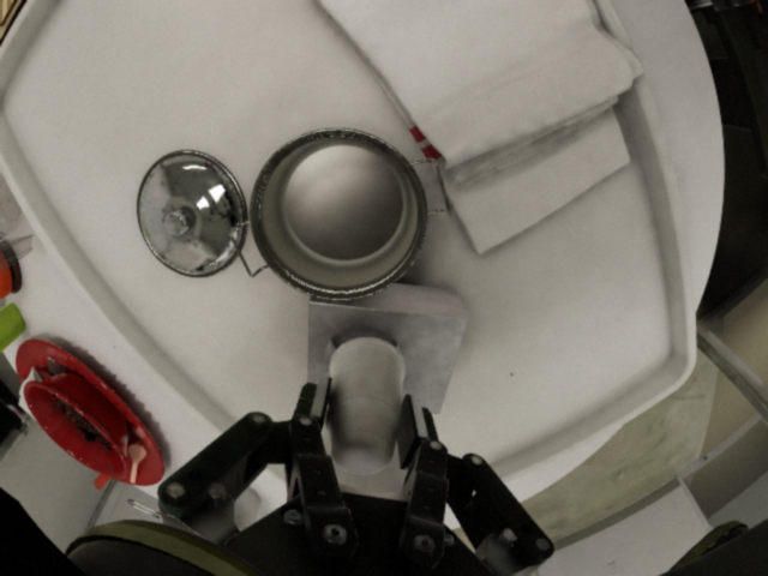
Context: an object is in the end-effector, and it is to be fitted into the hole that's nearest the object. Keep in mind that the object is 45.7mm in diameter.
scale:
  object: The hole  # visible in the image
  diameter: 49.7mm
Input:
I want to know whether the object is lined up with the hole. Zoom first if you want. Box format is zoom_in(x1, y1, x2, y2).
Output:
zoom_in(200, 260, 450, 510)
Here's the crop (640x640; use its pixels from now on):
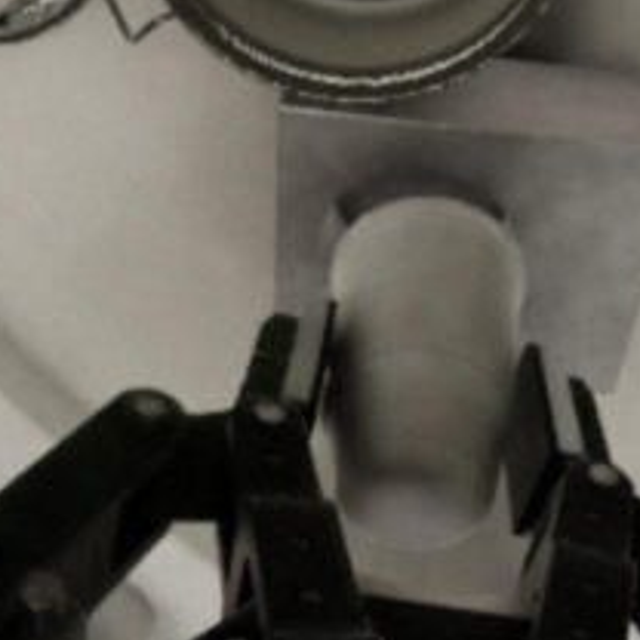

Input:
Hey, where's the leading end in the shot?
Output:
(428, 278)

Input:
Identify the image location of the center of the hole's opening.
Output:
(417, 250)

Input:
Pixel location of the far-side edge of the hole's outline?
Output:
(413, 322)

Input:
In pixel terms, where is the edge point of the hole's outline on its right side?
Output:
(514, 256)

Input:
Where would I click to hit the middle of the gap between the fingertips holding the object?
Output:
(422, 356)

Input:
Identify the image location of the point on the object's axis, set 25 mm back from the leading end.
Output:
(425, 346)

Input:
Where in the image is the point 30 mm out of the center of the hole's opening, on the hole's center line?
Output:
(411, 330)

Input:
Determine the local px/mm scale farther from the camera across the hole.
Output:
3.1

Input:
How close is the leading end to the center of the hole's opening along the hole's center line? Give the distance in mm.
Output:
16.5 mm

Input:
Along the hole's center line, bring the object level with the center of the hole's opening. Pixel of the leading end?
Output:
(430, 236)

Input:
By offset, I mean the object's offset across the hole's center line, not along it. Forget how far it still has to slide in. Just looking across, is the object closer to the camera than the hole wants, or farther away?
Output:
closer

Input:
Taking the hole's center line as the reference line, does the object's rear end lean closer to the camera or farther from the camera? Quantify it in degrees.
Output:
4° closer

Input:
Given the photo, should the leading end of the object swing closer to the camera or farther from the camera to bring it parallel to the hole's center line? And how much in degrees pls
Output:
4° closer
